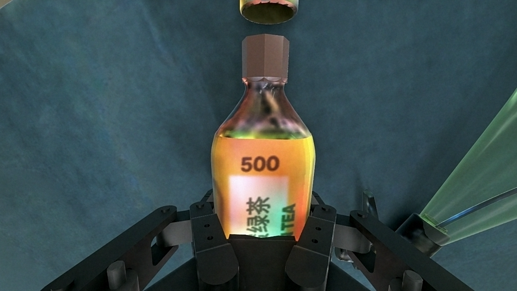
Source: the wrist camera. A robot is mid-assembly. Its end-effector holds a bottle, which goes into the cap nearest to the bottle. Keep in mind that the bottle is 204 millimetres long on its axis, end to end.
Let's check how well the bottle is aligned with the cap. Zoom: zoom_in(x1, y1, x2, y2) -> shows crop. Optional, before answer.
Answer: zoom_in(180, 0, 410, 230)
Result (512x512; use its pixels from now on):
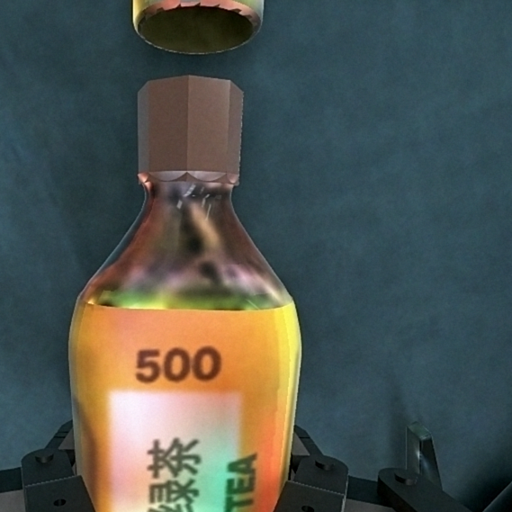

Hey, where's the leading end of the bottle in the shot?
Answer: (190, 92)

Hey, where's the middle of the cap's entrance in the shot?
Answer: (197, 32)

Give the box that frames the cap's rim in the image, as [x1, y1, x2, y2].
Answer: [141, 5, 253, 52]

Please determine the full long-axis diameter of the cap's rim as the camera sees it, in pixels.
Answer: 112 px

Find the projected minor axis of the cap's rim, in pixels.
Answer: 47 px

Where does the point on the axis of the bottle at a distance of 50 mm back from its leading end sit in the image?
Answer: (186, 281)

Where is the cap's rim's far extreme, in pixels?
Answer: (196, 53)

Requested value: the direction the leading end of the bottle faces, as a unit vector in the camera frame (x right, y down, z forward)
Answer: [0.01, -0.96, -0.27]

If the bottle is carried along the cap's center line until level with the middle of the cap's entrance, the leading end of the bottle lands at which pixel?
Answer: (191, 26)

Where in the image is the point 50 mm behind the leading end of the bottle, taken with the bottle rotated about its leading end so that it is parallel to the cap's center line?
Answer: (185, 280)

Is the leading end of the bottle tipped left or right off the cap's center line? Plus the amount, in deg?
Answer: 0°

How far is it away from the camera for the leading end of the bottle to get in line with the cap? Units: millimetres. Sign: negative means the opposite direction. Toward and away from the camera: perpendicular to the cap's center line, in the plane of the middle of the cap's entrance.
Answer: 3.3

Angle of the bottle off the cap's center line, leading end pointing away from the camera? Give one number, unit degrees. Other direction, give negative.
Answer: 0
